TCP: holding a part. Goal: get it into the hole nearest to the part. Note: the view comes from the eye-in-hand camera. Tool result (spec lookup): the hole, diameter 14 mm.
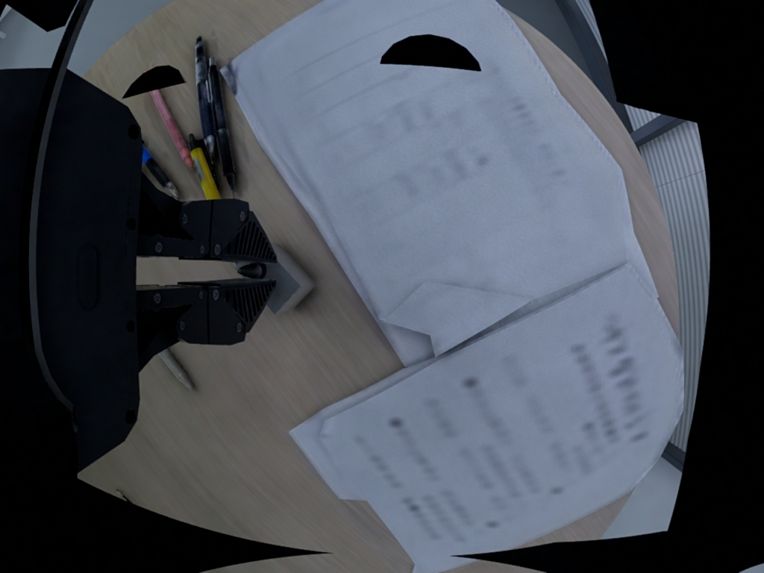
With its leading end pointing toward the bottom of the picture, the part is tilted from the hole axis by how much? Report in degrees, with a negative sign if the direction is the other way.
+0.1
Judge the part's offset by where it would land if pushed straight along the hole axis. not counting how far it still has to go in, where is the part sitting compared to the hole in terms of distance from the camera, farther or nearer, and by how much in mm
nearer, 6.4 mm
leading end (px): (255, 271)
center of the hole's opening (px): (257, 270)
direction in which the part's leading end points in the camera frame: [0.14, -0.03, 0.99]
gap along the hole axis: 0.0159 m
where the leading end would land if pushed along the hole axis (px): (265, 271)
